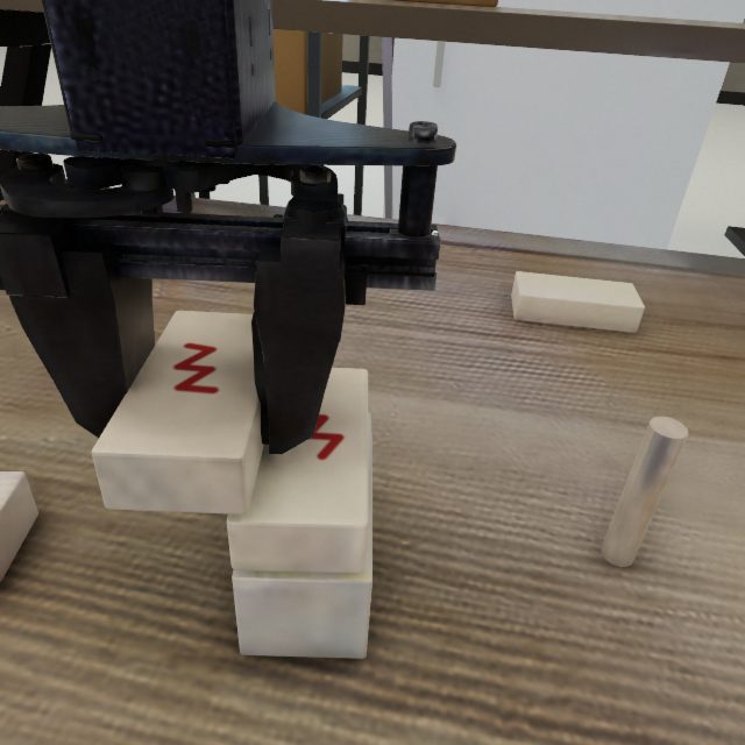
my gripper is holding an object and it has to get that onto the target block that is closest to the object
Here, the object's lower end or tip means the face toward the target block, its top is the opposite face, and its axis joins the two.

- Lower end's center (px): [209, 423]
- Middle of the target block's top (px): [309, 430]
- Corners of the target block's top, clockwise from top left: [267, 362], [369, 367], [369, 527], [223, 522]
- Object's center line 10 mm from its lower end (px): [205, 389]
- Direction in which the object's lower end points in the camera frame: [-0.06, 0.84, 0.53]
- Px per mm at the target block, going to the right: 4.1
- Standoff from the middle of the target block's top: 0.7 mm
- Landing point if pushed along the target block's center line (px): [209, 425]
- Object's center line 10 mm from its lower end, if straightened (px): [205, 389]
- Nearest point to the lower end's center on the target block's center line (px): [309, 428]
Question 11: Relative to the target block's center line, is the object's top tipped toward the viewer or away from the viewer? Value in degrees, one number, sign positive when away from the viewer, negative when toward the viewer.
0
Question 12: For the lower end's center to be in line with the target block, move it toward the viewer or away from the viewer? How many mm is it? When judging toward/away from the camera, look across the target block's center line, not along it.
Toward, 5.1 mm
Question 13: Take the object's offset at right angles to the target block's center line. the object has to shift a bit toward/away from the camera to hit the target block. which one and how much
toward, 5.1 mm
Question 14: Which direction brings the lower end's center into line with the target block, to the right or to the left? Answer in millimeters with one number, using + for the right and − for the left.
23.9
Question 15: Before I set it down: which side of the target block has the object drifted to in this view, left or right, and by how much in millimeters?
Left, 23.9 millimeters
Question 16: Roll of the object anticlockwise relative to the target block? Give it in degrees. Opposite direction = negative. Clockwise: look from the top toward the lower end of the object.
0
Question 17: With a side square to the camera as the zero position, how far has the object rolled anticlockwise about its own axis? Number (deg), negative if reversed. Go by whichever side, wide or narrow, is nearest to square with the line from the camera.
-16
